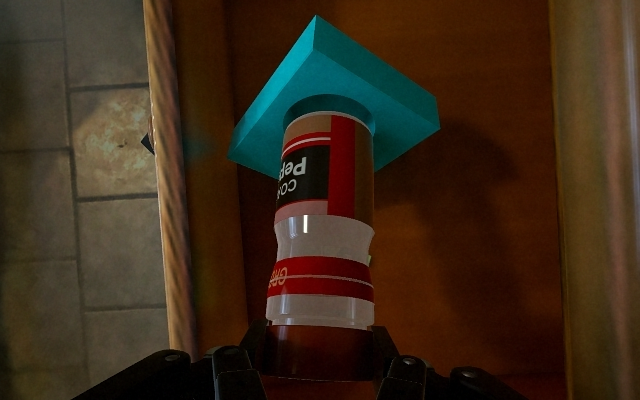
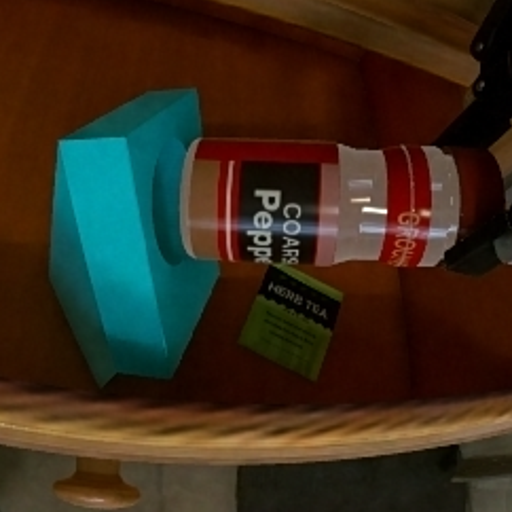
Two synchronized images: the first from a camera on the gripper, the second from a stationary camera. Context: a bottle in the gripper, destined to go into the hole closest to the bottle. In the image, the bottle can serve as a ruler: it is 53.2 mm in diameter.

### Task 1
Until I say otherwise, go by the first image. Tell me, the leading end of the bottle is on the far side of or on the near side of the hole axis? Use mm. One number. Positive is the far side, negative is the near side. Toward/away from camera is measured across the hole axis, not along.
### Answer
-3
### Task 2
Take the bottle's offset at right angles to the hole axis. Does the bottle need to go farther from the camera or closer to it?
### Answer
Farther from the camera, by 3 mm.
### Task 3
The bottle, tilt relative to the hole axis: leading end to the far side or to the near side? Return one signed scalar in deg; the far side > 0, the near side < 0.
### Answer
-6.6
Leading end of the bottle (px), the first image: [328, 136]
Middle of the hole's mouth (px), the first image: [328, 129]
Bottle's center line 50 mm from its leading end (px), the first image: [324, 212]
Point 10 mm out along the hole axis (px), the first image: [328, 141]
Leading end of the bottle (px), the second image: [191, 197]
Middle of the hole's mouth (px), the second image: [176, 202]
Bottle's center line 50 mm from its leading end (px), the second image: [306, 202]
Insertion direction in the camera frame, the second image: [-0.96, 0.03, 0.27]
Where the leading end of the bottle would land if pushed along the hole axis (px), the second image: [174, 197]
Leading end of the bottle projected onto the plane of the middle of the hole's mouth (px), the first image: [329, 125]
